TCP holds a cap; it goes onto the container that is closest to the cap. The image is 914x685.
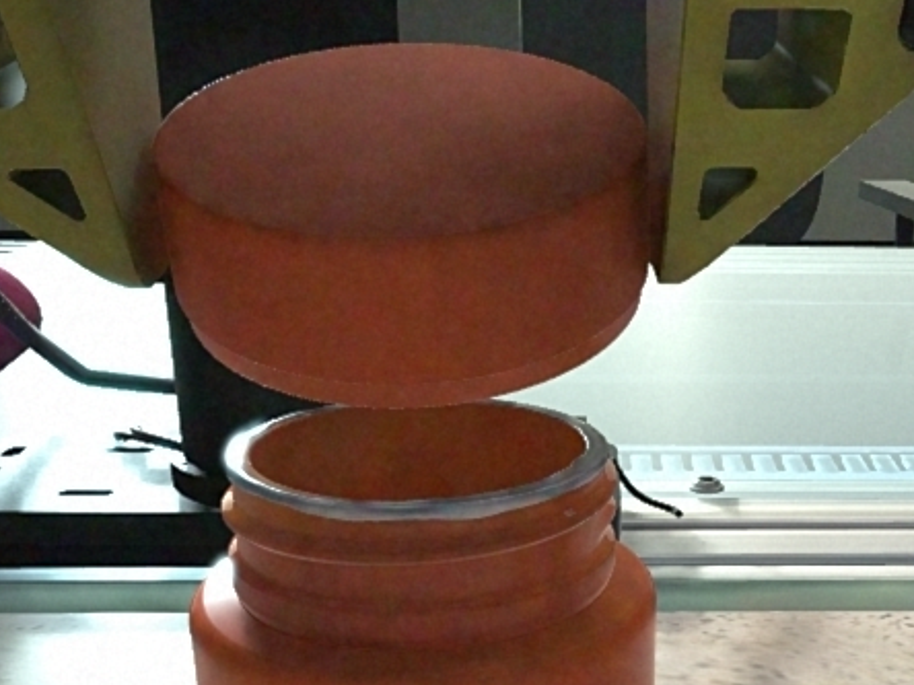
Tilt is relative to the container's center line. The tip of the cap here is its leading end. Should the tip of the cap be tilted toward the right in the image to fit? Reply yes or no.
no

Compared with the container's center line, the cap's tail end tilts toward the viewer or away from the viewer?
toward

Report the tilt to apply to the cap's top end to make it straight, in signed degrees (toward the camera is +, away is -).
-18°

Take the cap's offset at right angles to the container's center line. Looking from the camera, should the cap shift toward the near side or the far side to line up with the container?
Near side

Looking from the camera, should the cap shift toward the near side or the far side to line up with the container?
Near side
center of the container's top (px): (421, 443)
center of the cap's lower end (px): (420, 284)
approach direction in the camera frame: [-0.02, 0.93, 0.37]
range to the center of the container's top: 14.8 cm
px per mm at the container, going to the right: 9.3
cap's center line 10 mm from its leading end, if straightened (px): (415, 192)
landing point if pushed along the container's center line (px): (426, 418)
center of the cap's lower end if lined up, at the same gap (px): (414, 301)
